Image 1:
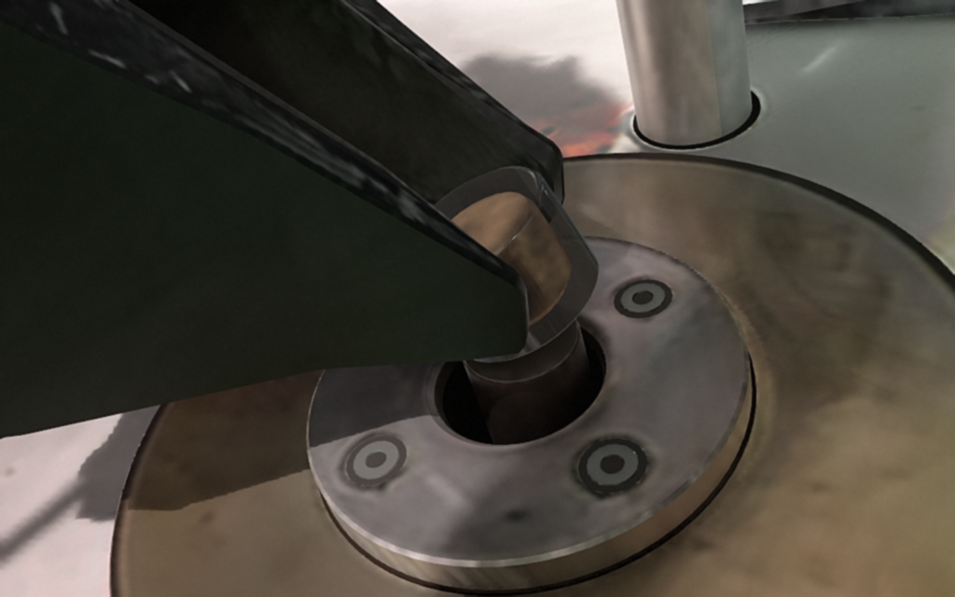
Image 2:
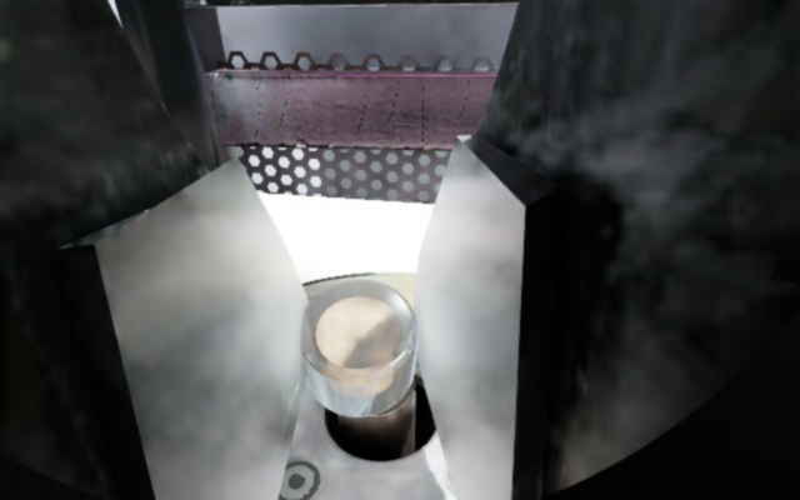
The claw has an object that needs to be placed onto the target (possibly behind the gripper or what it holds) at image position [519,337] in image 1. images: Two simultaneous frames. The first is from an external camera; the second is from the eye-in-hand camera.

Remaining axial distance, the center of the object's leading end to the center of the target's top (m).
0.0043 m
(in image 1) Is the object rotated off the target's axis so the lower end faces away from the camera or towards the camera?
towards
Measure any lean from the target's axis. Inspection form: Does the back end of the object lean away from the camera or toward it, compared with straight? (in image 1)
The back end leans 5.3° away from the camera.
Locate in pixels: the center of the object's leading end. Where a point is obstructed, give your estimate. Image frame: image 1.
(527, 302)
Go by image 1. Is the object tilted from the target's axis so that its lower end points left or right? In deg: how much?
16.9° right
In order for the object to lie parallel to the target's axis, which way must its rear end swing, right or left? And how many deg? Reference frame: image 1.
16.9° right
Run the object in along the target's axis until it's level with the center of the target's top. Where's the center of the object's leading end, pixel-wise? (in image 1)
(533, 322)
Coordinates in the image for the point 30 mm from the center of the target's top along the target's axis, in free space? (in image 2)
(369, 273)
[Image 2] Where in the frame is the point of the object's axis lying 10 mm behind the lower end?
(359, 342)
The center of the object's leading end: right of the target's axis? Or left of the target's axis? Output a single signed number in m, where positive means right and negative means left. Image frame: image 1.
0.0027
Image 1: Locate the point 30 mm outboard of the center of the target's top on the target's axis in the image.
(468, 174)
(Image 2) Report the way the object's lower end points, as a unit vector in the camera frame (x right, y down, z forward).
[-0.03, 0.68, 0.73]
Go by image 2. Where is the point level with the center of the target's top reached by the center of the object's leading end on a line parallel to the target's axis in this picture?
(361, 378)
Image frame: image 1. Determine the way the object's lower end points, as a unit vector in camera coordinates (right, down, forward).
[0.53, 0.68, 0.51]
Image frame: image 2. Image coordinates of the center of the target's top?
(375, 383)
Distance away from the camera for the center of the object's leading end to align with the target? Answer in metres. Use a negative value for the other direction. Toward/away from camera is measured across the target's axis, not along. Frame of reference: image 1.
-0.0023
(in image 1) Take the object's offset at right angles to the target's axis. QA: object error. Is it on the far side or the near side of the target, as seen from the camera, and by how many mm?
Far side, 2.3 mm
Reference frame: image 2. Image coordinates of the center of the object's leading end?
(360, 365)
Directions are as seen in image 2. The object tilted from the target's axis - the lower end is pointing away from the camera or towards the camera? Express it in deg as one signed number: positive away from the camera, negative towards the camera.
17.6
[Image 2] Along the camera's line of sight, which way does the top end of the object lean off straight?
Toward the camera
